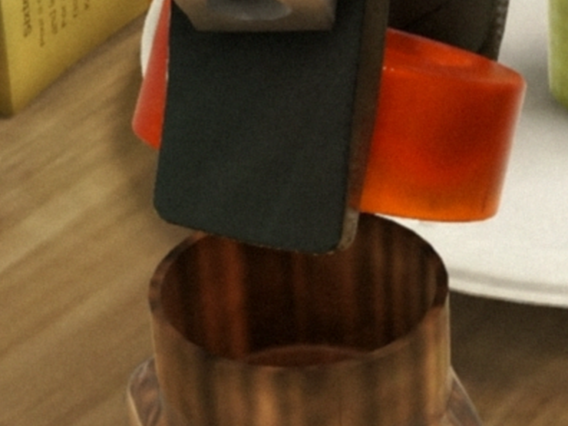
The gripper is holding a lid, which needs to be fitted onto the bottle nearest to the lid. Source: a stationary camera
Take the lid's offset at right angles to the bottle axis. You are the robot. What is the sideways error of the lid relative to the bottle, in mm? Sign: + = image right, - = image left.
+2.8 mm
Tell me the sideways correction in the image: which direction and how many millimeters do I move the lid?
Left, 2.8 mm
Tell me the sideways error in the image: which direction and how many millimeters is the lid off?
Right, 2.8 mm
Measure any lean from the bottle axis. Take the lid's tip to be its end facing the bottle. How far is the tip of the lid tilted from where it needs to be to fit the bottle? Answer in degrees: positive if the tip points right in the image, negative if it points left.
-17°
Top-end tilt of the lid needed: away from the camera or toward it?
The top end needs tilting 22° toward the camera.
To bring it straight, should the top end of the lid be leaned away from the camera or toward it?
Lean it 22 degrees toward the camera.
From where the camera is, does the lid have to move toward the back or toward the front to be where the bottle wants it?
back
